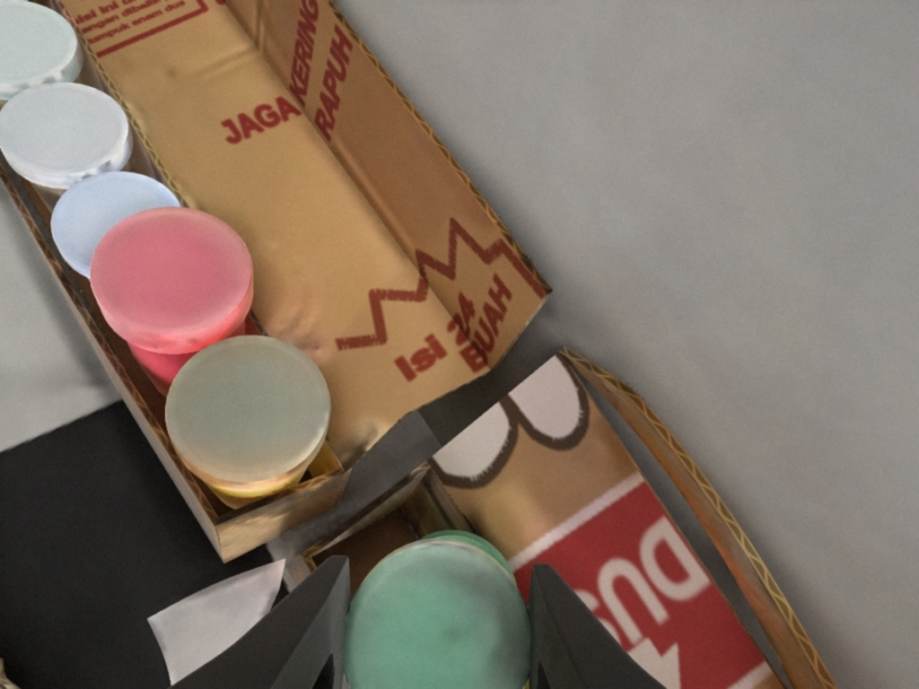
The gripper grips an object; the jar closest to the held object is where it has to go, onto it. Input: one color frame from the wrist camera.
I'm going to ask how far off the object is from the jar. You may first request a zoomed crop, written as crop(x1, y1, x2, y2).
crop(290, 329, 650, 689)
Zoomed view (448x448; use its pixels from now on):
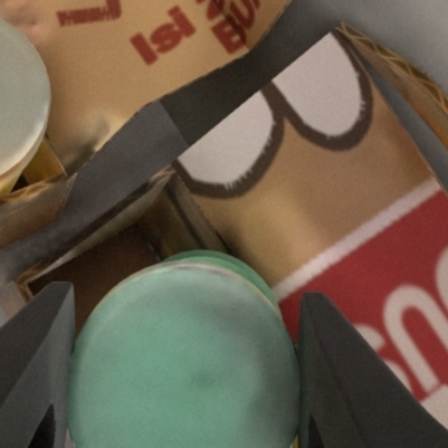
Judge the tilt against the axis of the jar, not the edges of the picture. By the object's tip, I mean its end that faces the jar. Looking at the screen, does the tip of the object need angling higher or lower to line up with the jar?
Lower
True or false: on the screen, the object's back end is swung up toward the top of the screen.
False
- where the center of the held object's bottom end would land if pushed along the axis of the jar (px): [173, 378]
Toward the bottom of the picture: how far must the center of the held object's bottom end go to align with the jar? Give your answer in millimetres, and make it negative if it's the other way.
-5.9
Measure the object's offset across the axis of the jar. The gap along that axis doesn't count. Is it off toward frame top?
No
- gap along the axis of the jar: 7.5 mm
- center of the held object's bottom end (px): [184, 375]
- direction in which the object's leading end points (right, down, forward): [-0.02, 0.17, 0.99]
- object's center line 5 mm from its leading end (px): [184, 384]
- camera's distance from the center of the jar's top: 13.5 cm
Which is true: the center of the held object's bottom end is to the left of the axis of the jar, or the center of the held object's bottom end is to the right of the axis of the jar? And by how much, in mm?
left, 4.7 mm
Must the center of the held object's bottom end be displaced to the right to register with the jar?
yes
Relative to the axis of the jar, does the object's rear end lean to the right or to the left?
left
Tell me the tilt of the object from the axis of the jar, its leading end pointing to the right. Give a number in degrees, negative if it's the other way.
13
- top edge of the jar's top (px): [205, 249]
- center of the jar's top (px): [204, 335]
